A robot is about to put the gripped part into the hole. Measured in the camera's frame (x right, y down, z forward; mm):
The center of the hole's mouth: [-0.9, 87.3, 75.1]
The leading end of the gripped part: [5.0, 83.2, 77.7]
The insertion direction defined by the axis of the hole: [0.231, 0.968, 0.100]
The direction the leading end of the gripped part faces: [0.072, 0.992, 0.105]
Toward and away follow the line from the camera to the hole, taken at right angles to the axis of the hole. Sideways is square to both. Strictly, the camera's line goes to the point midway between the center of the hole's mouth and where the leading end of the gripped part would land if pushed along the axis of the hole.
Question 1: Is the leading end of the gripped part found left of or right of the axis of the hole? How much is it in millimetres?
Right, 7 mm

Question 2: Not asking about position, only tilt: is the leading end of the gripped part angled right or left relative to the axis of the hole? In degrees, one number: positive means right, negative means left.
-9

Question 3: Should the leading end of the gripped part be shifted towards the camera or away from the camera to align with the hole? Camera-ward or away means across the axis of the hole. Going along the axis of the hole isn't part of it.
Towards
